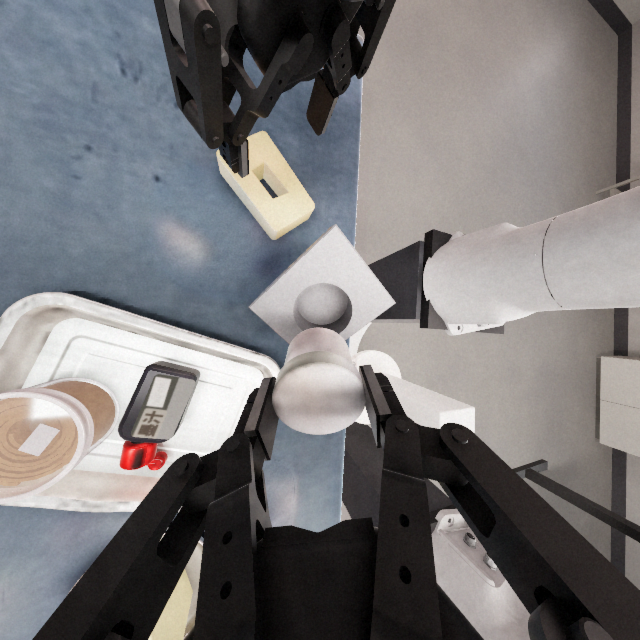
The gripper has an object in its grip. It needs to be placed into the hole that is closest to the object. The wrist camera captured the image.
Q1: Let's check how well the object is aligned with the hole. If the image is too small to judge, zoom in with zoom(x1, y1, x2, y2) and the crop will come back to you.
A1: zoom(230, 250, 410, 430)
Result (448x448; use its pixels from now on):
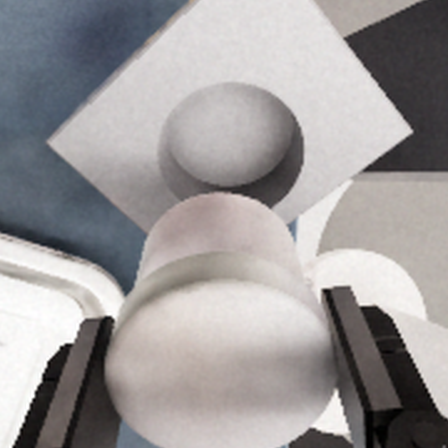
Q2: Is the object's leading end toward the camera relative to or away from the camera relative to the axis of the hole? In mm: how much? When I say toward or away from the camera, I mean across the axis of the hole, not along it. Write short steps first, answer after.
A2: Leading end at [219, 257], hole at [231, 154]
Gap along the axis ≈ 34.0 mm
Pushed straight in, it lands at [219, 207]
Its miss has a component of 51.5 px away from the camera
Scale that way ≈ 2.47 px/mm
Offset = 51.5 / 2.47 = 20.9 mm
Answer: away, 20.9 mm
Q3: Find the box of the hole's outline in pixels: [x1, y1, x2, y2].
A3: [157, 82, 304, 219]
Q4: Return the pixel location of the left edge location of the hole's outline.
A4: [157, 157]
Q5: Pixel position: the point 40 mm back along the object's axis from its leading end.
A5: [221, 351]
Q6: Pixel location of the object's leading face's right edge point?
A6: [294, 254]
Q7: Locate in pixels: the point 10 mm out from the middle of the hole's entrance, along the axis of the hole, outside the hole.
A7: [232, 165]
